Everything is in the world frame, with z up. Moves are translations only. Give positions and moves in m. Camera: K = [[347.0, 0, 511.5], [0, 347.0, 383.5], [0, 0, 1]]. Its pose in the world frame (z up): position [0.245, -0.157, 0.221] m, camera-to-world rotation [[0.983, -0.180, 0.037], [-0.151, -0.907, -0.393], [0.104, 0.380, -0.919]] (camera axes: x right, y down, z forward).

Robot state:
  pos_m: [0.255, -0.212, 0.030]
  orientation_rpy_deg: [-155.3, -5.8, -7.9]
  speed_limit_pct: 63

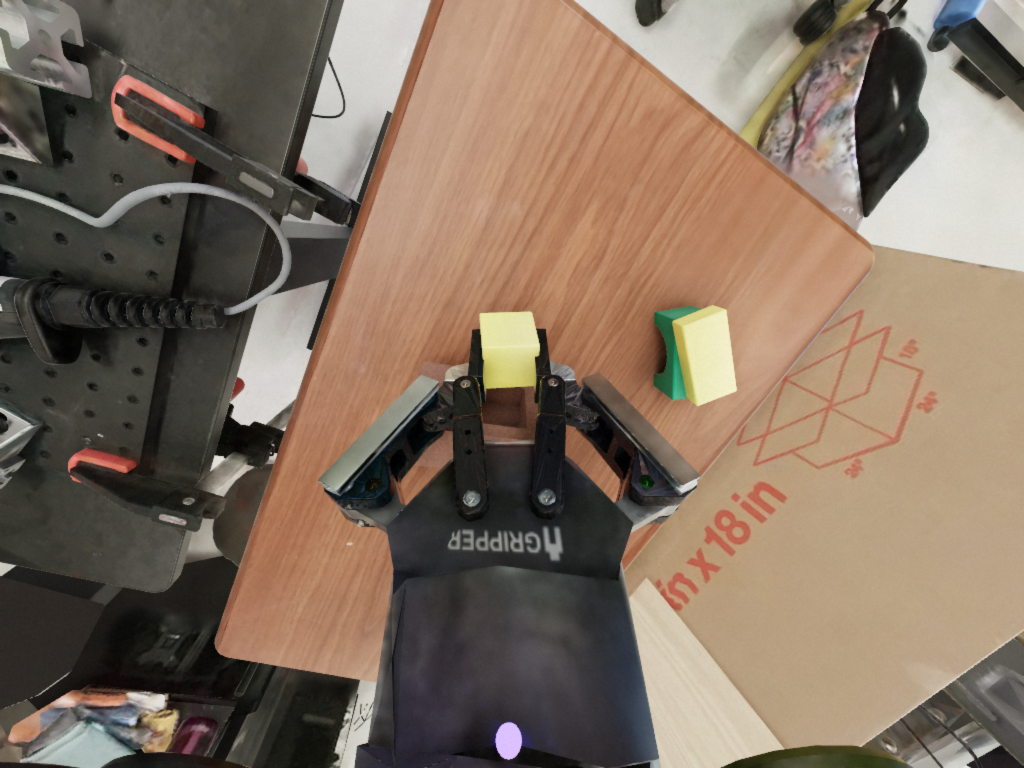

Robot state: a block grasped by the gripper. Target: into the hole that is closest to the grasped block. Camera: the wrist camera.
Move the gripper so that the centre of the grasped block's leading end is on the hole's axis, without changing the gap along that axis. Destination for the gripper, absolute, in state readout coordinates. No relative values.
[0.254, -0.215, 0.037]
